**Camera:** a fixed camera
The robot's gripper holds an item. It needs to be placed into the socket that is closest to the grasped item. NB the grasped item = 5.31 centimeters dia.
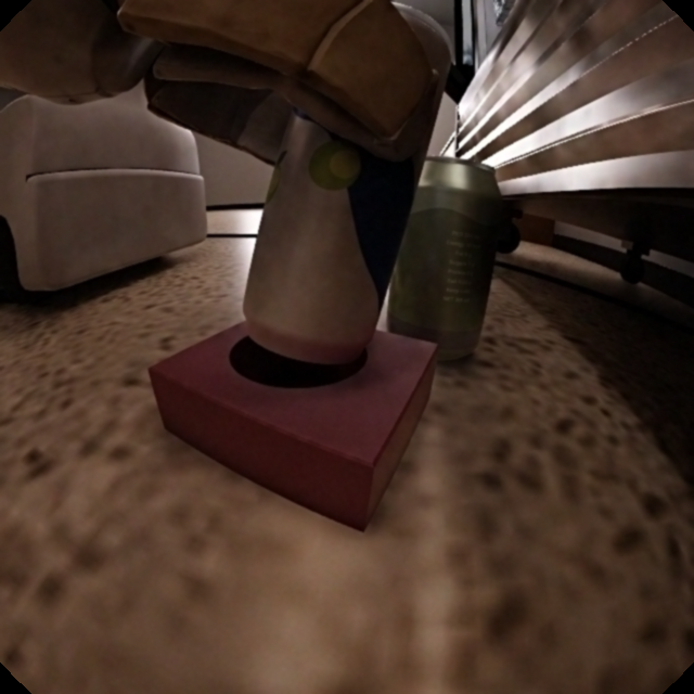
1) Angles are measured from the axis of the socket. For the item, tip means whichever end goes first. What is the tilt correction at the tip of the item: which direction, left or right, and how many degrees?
Right, 13°
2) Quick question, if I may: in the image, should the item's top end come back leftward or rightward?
It should come back 13° leftward.
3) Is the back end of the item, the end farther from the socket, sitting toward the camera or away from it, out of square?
Away from it
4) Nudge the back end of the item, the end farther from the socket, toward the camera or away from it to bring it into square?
Toward the camera
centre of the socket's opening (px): (298, 350)
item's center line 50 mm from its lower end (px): (334, 217)
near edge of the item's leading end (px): (305, 363)
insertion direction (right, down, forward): [-0.05, 0.90, 0.43]
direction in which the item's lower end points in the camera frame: [-0.26, 0.91, 0.31]
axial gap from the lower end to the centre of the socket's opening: 5.4 mm
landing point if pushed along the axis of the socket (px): (303, 351)
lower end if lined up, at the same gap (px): (298, 338)
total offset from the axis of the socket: 2.4 mm
